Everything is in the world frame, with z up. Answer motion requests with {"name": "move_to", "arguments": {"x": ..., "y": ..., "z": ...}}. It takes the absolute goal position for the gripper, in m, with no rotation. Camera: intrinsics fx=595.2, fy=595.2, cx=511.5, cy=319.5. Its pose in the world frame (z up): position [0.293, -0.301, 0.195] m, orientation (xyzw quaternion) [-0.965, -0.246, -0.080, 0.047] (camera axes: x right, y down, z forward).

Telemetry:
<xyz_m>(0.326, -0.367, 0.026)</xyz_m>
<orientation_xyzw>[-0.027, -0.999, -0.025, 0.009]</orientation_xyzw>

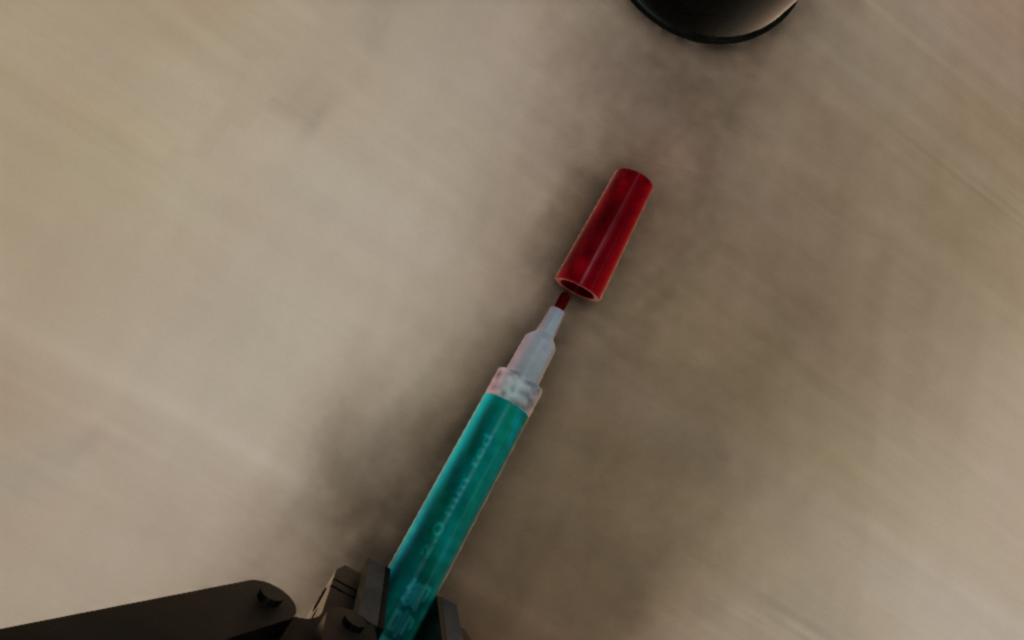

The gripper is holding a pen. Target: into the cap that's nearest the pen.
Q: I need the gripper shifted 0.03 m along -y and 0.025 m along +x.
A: {"name": "move_to", "arguments": {"x": 0.351, "y": -0.397, "z": 0.026}}
